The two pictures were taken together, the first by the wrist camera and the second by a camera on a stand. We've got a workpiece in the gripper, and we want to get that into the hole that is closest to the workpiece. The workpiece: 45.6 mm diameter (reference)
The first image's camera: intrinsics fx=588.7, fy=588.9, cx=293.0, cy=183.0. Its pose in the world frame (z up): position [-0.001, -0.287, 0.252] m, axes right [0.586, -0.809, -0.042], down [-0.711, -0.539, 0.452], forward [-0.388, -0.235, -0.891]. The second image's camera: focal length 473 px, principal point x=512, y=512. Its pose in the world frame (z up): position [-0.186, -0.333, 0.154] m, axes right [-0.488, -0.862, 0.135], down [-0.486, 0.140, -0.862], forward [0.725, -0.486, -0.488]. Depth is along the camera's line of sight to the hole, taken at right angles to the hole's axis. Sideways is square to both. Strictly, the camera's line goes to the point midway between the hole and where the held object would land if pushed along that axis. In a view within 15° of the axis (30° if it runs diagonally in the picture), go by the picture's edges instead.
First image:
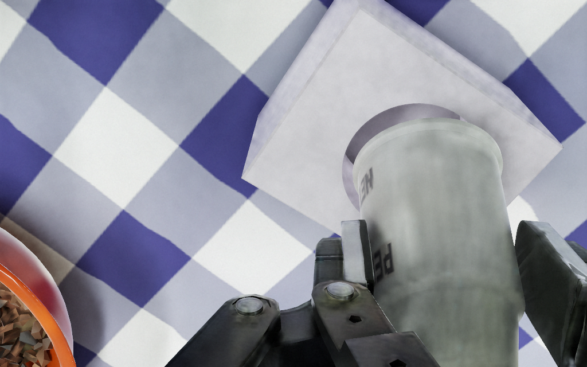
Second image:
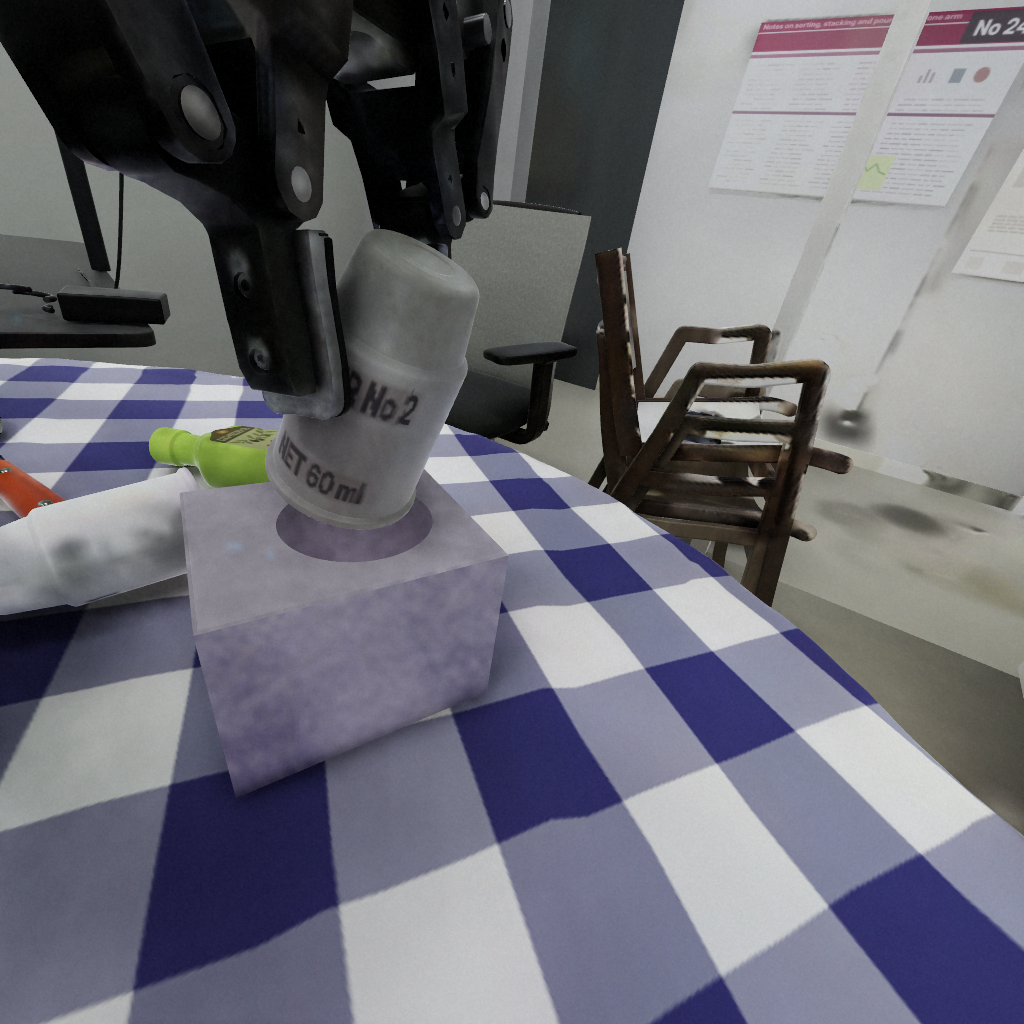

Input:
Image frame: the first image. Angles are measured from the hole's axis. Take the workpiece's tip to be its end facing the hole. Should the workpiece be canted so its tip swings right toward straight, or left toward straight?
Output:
Left
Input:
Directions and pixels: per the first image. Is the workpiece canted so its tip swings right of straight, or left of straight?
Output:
Right
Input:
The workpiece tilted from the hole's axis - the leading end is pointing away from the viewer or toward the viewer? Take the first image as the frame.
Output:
Toward
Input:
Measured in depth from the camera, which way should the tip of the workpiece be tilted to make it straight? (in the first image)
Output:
Away from the camera
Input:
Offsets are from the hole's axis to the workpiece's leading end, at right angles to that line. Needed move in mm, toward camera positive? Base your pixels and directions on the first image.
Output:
-5 mm
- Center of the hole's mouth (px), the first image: x=412, y=170
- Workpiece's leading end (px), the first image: x=425, y=169
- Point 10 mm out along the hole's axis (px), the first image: x=416, y=183
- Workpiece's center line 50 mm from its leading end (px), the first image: x=445, y=314
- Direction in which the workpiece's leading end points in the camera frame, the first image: [0.04, -0.76, 0.65]
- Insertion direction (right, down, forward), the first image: [0.04, -0.45, 0.89]
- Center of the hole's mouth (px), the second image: x=357, y=518
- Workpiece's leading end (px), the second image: x=344, y=475
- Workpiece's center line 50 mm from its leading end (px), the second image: x=397, y=336
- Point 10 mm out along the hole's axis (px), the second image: x=357, y=490
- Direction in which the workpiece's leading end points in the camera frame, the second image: [-0.47, 0.67, 0.57]
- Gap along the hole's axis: 13 mm
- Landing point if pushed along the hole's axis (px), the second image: x=346, y=510
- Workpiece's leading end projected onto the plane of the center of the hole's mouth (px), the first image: x=419, y=153
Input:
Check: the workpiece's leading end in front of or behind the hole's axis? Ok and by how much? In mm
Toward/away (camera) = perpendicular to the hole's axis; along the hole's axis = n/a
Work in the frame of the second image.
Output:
Behind, 6 mm
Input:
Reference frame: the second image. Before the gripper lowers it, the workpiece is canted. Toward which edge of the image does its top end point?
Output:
Right
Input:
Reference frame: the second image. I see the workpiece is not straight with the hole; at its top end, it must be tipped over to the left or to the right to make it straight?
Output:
It must be tipped to the left.
